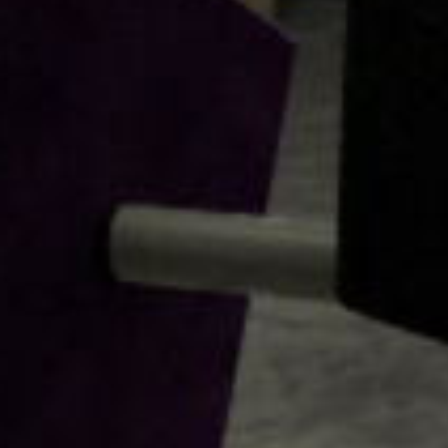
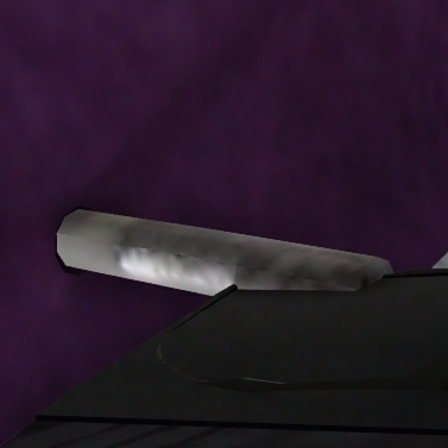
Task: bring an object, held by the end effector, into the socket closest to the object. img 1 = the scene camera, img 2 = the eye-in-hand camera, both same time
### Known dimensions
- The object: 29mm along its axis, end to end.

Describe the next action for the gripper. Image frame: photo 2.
Tilt the object's rear end 3.9 deg further from the camera, pivoting on its leading end. Shift the object 0.7 mm further from the camera. Then push it straight in.
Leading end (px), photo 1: x=124, y=242
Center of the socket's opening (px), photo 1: x=113, y=248
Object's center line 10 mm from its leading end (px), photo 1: x=271, y=254
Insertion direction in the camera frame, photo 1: [-0.89, -0.20, 0.41]
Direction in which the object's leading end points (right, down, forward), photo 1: [-0.91, -0.14, 0.38]
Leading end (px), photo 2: x=78, y=238
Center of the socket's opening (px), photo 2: x=80, y=240
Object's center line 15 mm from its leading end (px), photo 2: x=213, y=265
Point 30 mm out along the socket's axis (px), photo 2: x=404, y=306
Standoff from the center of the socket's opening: 0.4 mm
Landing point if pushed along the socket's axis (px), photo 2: x=75, y=237
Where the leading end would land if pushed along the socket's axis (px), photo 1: x=118, y=241
